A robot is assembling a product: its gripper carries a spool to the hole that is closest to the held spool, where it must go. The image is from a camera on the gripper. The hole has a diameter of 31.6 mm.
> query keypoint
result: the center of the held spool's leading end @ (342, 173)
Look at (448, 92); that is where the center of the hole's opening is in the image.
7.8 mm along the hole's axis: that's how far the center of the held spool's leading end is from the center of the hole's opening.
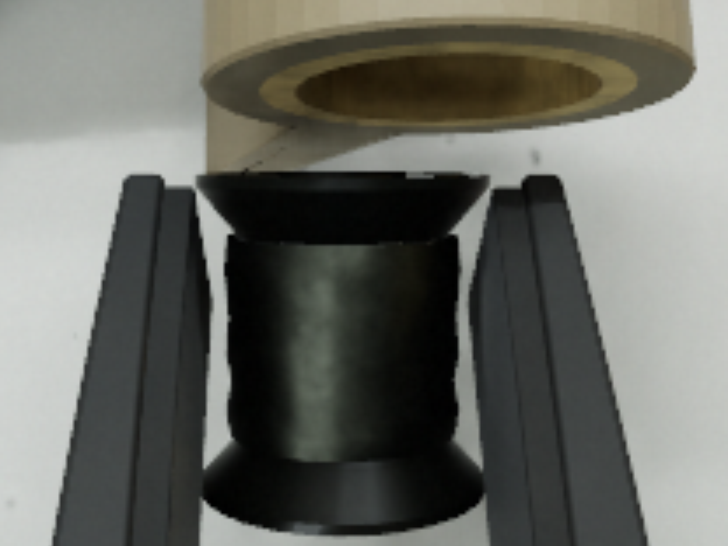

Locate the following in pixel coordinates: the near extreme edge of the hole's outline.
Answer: (457, 53)
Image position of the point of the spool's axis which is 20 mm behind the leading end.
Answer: (342, 361)
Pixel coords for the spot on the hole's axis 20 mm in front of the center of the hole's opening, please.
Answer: (454, 287)
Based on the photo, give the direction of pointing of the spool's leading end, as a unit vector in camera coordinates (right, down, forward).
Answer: [0.00, -1.00, -0.03]
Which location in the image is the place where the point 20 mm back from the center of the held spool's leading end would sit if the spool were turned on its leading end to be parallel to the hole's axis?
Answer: (345, 365)
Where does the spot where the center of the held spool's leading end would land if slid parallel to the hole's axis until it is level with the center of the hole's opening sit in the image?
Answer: (341, 101)
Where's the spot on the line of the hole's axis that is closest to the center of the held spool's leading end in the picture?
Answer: (451, 167)
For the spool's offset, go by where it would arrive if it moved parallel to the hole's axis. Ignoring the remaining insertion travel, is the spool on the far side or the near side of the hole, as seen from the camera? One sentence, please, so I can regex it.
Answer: It is on the far side.
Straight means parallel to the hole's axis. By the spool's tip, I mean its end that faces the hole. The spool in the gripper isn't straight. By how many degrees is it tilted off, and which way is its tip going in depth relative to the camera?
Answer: 9°, tip toward the camera
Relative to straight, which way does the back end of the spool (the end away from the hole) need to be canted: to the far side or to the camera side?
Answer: Camera side
